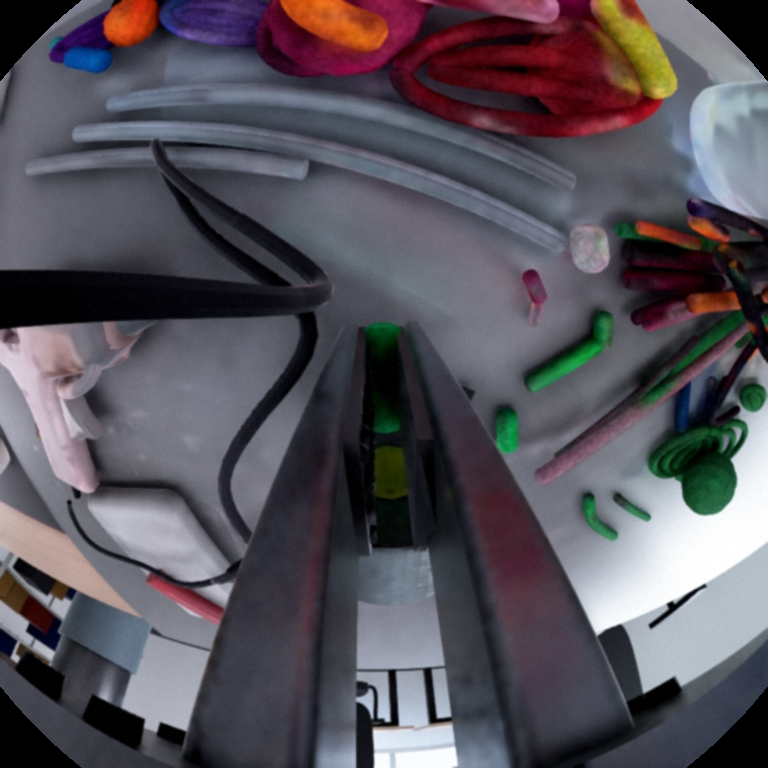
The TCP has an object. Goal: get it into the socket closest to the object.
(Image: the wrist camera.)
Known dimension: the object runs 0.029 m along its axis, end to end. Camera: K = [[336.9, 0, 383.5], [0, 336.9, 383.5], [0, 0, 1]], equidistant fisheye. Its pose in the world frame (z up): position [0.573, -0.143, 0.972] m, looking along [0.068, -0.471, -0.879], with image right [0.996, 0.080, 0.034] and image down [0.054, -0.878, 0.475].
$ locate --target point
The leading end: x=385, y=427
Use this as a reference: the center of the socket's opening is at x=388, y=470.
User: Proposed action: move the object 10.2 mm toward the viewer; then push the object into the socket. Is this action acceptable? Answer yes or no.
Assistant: No. Swing the object's back end 4° toward the viewer, pivoting on its leading end. Then make that move, and push it straight in.
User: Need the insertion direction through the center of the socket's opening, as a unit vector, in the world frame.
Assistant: [0.09, -1.00, 0.00]
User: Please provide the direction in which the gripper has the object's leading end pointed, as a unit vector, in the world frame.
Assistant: [0.12, -0.99, 0.08]
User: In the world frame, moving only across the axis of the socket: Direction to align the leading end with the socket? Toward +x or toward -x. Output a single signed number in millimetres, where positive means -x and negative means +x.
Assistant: -0.3
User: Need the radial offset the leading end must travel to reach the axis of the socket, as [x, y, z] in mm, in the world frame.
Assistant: [0.3, 0.0, 10.3]
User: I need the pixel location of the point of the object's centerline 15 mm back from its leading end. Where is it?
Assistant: x=383, y=376
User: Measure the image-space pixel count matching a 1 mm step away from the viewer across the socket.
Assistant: 2.6
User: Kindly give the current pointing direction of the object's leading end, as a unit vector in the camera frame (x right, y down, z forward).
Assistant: [0.04, 0.91, 0.41]
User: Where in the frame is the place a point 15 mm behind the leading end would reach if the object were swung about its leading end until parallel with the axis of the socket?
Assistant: x=385, y=378
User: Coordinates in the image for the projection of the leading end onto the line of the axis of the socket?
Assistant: x=388, y=450
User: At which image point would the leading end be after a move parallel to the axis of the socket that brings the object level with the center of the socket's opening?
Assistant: x=386, y=446
